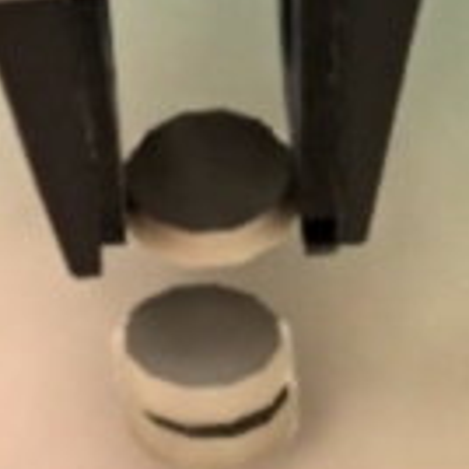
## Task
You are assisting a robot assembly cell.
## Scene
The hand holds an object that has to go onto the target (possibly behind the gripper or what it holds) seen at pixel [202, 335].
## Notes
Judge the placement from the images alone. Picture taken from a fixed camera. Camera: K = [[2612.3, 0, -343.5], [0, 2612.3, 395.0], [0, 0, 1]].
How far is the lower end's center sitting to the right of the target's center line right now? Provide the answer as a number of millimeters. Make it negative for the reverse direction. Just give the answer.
0.6
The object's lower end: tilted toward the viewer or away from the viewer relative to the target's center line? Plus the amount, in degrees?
11 deg away
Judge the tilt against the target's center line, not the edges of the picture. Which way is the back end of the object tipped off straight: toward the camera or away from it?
The back end is tipped toward the camera.
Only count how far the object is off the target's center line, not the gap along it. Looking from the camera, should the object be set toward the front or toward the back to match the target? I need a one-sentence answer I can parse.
It should be set toward the front.
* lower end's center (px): [210, 202]
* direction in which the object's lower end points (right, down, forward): [0.21, 0.57, 0.79]
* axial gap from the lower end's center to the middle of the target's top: 12.5 mm
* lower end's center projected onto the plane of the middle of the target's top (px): [208, 306]
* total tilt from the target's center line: 12 deg
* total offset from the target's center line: 4.0 mm
